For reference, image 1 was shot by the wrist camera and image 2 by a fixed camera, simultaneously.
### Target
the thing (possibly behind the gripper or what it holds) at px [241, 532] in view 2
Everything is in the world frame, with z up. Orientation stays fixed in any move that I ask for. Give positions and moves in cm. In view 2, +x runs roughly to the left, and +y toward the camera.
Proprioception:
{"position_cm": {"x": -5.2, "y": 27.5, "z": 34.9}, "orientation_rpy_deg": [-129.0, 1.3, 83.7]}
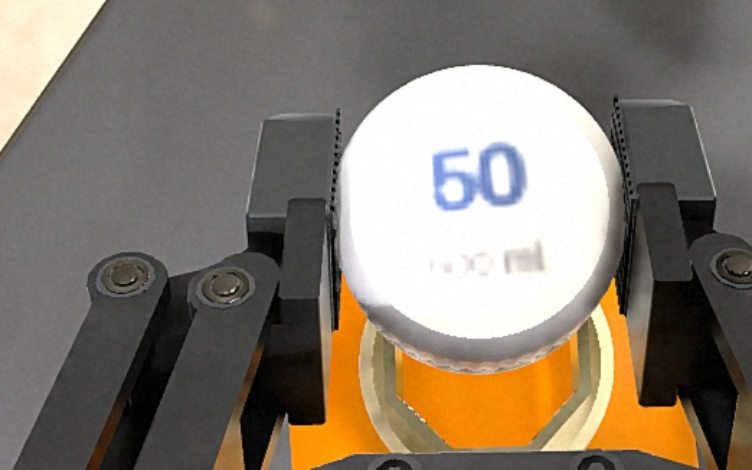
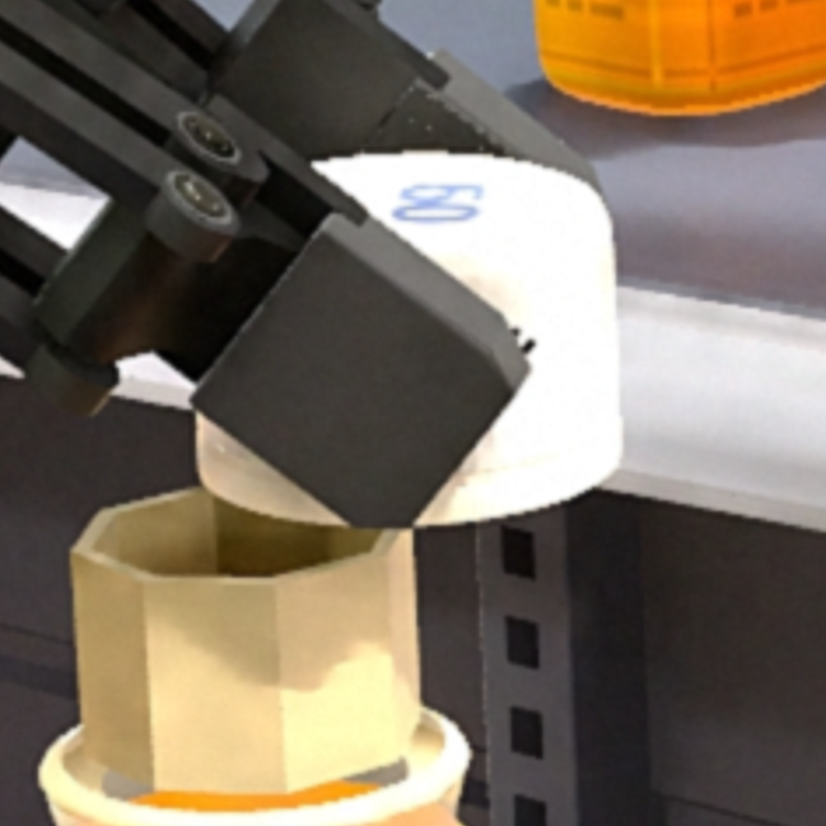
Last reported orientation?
[-129.0, 1.3, 83.7]
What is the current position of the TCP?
{"x": -5.2, "y": 27.5, "z": 34.9}
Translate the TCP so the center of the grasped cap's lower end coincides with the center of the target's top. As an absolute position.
{"x": -3.9, "y": 27.4, "z": 34.3}
